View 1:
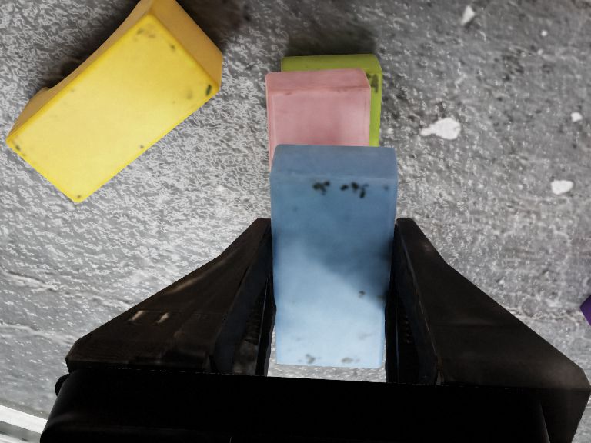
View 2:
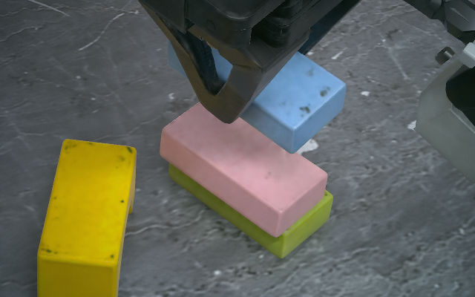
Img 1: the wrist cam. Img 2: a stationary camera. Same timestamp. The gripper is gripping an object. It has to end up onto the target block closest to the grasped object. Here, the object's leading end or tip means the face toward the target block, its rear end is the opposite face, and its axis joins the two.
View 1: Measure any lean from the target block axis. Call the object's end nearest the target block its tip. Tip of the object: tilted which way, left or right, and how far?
9° to the right

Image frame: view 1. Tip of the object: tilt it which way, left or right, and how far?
9° to the left

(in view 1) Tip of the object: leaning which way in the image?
Right
